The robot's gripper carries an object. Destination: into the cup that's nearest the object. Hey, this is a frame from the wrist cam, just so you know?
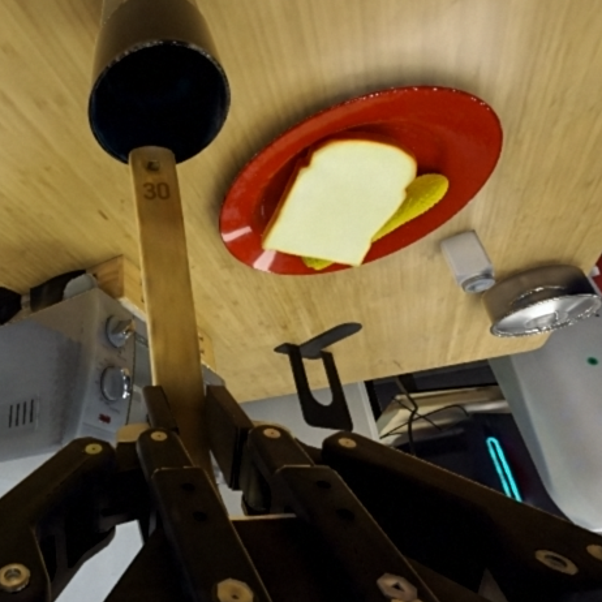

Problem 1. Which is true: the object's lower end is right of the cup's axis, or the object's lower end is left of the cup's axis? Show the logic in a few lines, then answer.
Leading end at (149, 151), cup at (158, 114)
Gap along the axis ≈ 16.6 mm
Pushed straight in, it lands at (147, 130)
Its miss has a component of 12.3 px left
Scale that way ≈ 1.82 px/mm
Offset = 12.3 / 1.82 = 6.8 mm
So: left
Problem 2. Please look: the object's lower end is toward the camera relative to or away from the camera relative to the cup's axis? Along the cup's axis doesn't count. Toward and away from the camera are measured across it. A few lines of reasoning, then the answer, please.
Leading end at (149, 151), cup at (158, 114)
Gap along the axis ≈ 16.6 mm
Pushed straight in, it lands at (147, 130)
Its miss has a component of 14.9 px away from the camera
Scale that way ≈ 1.56 px/mm
Offset = 14.9 / 1.56 = 9.6 mm
So: away
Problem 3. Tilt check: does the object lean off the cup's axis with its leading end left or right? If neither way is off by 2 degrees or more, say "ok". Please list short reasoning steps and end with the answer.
Leading end at (149, 151)
50 mm back along its center line: (157, 222)
If it were straight, that would be at (155, 222)
The difference has a component of 2.0 px right
At about 2.03 px/mm, that's 2.0 / 2.03 = 1.0 mm
Its back end leans asin(1.0 / 50) = 1° that way, so its leading end points left
So: ok
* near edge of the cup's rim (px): (152, 46)
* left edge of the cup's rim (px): (92, 124)
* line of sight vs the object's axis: 41 degrees
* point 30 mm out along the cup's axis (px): (162, 152)
